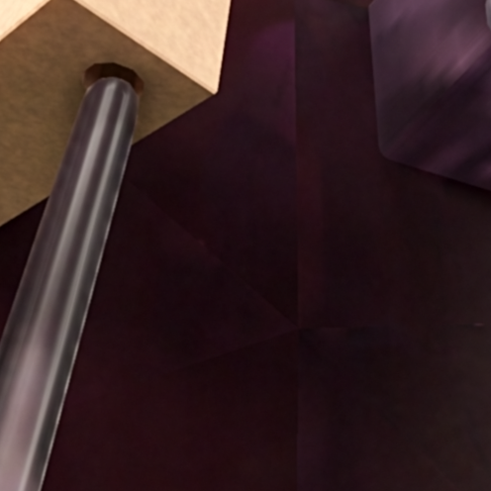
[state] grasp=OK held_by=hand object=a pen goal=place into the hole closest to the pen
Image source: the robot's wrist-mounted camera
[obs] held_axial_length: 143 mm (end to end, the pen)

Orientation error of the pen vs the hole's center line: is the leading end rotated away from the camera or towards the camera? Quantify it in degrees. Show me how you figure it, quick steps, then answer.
If it were straight, the pen would be seen about 52° from end-on
It's seen about 40° from end-on
Its back end leans 52 - 40 = 12° towards the camera, so its leading end points away from the camera
Answer: 12 deg away
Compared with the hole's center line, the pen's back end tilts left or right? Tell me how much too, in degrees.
2 deg left
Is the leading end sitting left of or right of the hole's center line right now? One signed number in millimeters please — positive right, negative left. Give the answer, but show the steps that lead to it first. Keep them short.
Leading end at (114, 95), hole at (112, 83)
Gap along the axis ≈ 2.1 mm
Pushed straight in, it lands at (116, 84)
Its miss has a component of 3.9 px right
Scale that way ≈ 6.47 px/mm
Offset = 3.9 / 6.47 = 0.6 mm
Answer: 0.6
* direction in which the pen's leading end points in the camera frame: [0.17, -0.56, 0.81]
